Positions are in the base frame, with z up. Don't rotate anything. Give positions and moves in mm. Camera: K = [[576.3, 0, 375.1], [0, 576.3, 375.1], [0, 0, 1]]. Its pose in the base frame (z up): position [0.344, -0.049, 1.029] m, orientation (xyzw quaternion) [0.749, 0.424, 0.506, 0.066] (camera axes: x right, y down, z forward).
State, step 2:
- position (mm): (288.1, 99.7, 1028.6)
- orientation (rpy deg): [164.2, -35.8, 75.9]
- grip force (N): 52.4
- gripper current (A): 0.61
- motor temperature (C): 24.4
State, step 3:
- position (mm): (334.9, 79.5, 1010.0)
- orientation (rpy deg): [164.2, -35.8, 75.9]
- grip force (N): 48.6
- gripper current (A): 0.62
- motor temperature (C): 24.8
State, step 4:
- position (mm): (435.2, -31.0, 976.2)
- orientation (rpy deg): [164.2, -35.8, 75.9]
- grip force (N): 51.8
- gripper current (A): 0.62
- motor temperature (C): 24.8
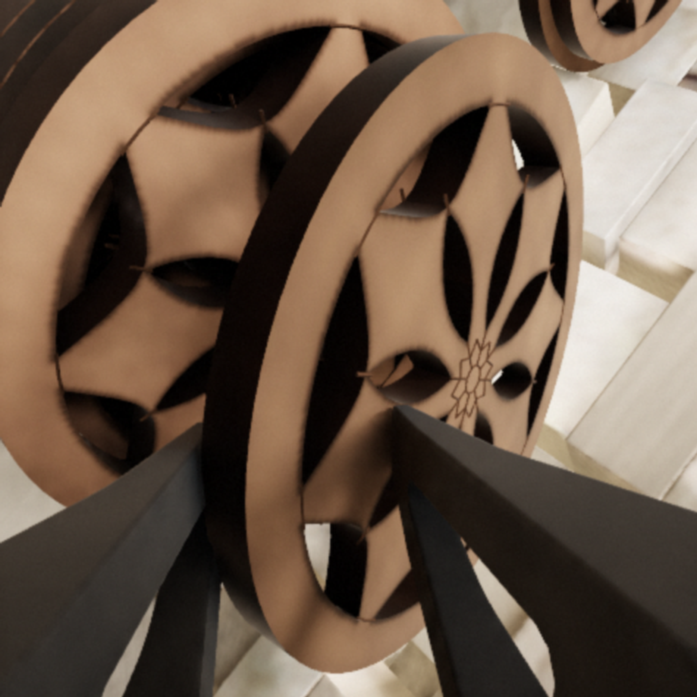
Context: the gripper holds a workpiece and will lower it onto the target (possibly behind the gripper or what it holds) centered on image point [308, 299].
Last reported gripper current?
0.62 A
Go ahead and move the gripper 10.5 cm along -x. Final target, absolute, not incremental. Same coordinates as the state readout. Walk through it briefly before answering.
Now at (435.2, -31.0, 976.2)
Move by (-105.0, 0.0, 0.0)
x: 435.2 - 105.0 = 330.2
y: -31.0 + 0.0 = -31.0
z: 976.2 + 0.0 = 976.2
So: (330.2, -31.0, 976.2)
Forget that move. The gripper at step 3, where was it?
(334.9, 79.5, 1010.0)
